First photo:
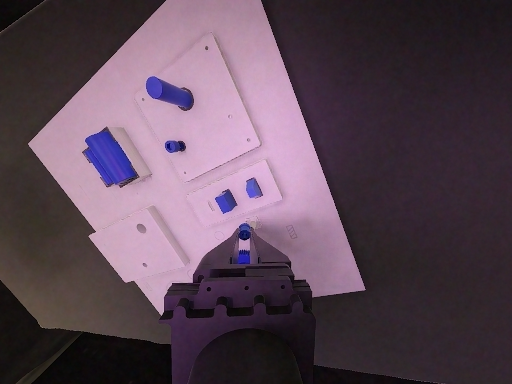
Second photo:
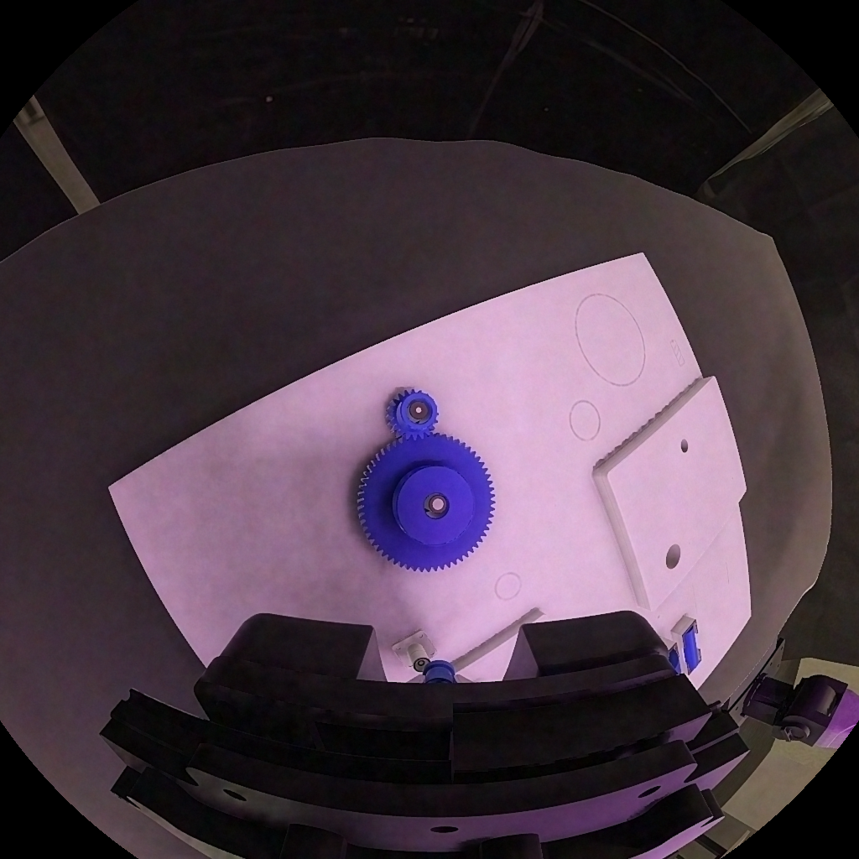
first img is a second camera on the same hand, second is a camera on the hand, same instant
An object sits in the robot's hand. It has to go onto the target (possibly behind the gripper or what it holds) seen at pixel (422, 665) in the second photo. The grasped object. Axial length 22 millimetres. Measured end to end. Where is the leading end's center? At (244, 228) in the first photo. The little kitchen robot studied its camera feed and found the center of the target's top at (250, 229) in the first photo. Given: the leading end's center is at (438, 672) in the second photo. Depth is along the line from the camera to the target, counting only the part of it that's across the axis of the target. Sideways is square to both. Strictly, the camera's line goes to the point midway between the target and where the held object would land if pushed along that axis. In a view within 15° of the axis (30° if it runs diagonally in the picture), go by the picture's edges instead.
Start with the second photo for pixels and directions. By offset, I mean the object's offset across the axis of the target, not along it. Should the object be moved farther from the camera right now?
No
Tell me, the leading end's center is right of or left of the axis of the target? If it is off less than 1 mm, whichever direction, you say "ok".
right
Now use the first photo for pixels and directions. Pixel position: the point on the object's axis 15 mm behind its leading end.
(244, 235)
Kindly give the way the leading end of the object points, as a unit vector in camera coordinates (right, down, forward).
[-0.07, -0.33, 0.94]
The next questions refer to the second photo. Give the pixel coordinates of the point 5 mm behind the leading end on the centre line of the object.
(438, 678)
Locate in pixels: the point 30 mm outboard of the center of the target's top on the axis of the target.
(440, 701)
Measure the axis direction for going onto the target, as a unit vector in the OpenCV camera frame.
[-0.25, 0.10, 0.96]
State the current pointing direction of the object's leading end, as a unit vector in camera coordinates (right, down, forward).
[0.02, 0.09, 1.00]
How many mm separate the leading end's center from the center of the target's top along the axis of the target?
3.0 mm
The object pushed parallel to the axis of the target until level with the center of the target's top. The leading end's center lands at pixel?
(437, 669)
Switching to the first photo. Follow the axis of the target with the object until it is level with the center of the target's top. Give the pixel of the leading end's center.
(245, 226)
